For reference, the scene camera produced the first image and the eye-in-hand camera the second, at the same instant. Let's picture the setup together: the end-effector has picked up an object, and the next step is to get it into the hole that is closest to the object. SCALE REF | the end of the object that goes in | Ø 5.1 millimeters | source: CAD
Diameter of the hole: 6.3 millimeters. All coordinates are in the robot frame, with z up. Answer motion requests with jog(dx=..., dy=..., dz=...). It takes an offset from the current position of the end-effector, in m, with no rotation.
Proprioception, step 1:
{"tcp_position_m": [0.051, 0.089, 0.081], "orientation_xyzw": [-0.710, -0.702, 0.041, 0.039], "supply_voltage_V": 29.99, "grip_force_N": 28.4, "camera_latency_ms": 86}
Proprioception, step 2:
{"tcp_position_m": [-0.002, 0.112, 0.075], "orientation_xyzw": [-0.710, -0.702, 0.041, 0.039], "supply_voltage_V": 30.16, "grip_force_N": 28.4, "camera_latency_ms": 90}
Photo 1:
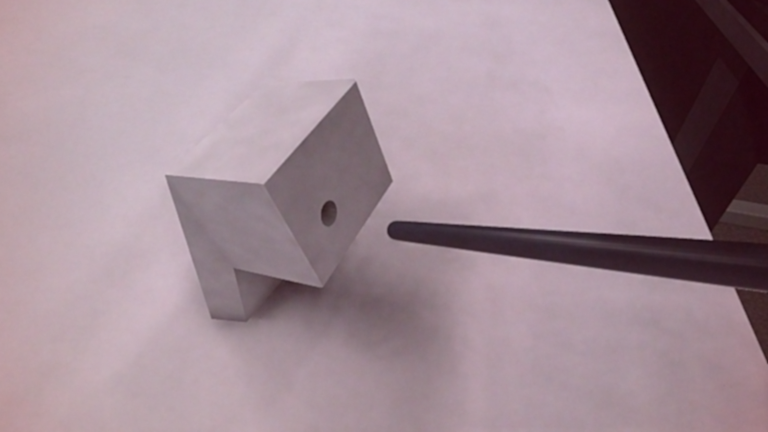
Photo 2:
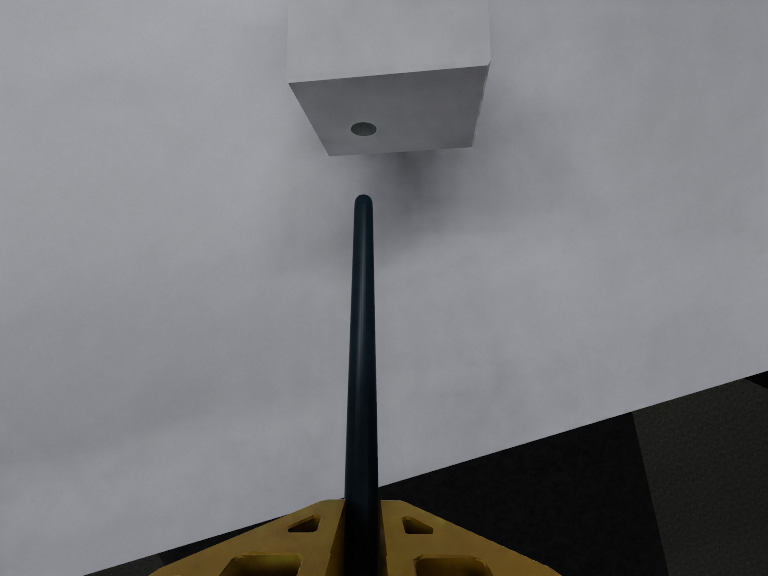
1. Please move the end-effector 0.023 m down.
jog(dx=0.000, dy=0.000, dz=-0.023)
